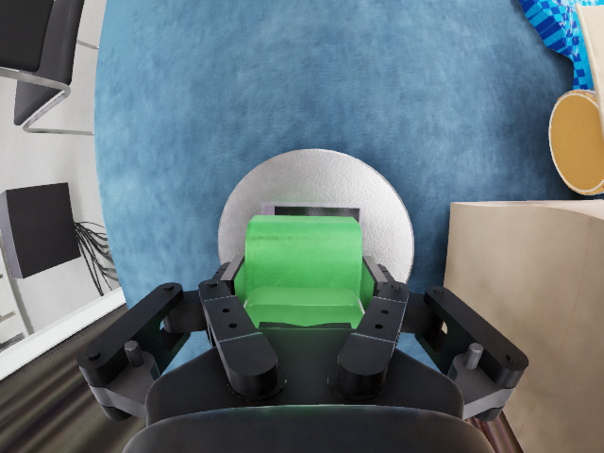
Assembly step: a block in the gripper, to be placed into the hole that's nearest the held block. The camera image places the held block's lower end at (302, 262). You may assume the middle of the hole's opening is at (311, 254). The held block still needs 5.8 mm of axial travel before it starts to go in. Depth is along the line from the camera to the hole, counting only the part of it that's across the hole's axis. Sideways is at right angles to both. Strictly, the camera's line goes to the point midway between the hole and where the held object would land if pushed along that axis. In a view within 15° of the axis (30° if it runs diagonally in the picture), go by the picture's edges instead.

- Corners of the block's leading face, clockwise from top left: (254, 215), (352, 216), (346, 304), (257, 303)
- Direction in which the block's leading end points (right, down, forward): [0.00, -0.22, 0.98]
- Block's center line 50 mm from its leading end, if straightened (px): (286, 294)
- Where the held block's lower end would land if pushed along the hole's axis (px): (304, 259)

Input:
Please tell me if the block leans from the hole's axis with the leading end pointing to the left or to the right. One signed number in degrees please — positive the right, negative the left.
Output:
-9

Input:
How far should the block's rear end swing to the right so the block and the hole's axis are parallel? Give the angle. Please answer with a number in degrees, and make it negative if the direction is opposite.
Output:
-9

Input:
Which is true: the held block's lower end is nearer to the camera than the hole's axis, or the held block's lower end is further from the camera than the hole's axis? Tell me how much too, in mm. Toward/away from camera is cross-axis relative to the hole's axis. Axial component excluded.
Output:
Further, 6 mm

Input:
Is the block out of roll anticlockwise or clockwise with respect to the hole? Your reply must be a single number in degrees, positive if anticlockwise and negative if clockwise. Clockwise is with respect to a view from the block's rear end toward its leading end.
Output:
-1
